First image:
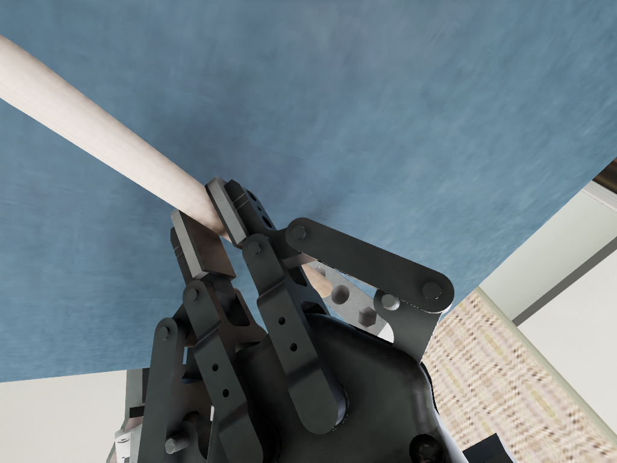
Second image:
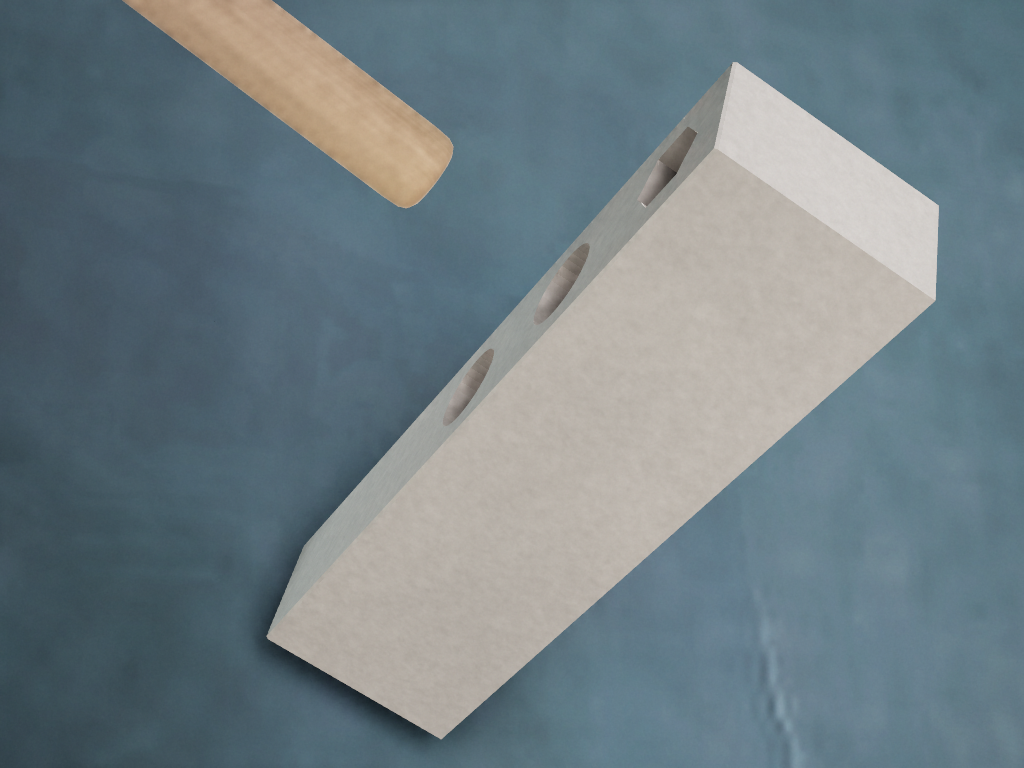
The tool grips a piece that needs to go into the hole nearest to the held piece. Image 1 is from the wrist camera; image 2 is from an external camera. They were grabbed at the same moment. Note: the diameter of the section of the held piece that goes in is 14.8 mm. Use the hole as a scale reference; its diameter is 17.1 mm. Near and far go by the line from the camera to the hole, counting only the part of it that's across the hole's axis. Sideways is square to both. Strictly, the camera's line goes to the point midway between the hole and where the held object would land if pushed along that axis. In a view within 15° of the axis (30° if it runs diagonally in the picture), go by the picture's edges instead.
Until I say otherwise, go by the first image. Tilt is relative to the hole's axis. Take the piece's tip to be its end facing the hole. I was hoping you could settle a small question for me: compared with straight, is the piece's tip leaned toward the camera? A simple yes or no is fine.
No

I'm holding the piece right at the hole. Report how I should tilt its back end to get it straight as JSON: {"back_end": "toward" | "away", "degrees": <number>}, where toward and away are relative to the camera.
{"back_end": "away", "degrees": 4}

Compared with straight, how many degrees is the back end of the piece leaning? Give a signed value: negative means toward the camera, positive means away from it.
-4°

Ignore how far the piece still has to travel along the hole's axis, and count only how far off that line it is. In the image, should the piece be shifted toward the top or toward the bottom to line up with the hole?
Toward the top

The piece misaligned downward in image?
Yes

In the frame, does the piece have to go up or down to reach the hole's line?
It has to go up in the frame.

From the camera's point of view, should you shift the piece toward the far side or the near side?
The far side
